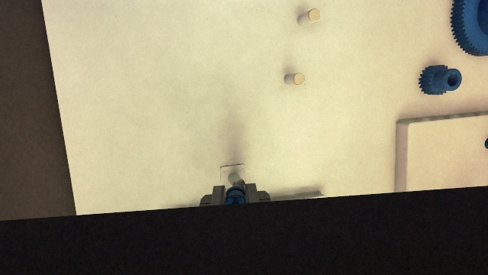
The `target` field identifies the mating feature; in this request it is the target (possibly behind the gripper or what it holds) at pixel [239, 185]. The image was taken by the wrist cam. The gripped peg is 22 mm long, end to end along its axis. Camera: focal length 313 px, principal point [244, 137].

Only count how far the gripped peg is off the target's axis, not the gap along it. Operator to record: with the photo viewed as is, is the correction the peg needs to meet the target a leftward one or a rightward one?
Rightward
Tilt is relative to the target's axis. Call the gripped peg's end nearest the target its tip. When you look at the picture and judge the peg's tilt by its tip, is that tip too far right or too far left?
The tip is too far right.
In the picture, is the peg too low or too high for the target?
It's too low in the picture.
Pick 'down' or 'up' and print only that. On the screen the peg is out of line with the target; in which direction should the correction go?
up
